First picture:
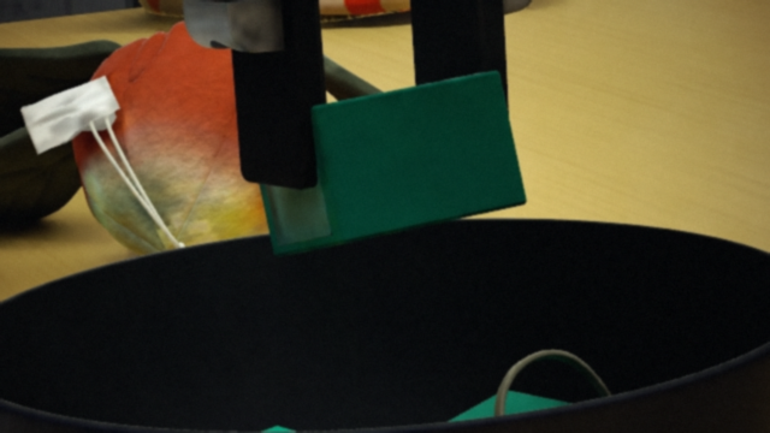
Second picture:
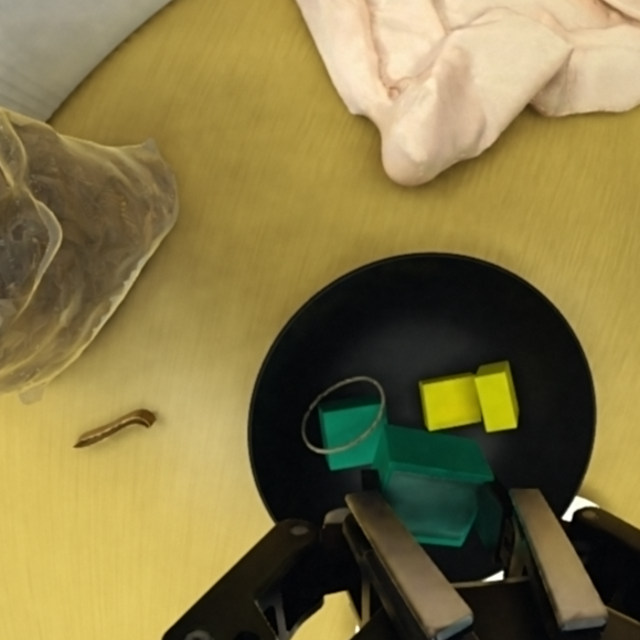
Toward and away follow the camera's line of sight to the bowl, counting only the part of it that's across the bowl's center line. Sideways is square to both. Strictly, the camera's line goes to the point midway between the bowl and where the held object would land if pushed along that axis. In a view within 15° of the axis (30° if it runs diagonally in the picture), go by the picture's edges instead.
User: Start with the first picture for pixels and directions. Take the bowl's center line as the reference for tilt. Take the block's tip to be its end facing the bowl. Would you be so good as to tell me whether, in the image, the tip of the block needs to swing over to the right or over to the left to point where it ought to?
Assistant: It needs to swing 8° over to the left.
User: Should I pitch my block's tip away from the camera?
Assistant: Yes.
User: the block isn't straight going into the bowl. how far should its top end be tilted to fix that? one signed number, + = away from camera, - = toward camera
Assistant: -12°
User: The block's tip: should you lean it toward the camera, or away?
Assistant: away
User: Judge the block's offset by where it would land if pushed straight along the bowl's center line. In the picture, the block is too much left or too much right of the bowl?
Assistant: Too much right
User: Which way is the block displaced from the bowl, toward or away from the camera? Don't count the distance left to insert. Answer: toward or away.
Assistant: away
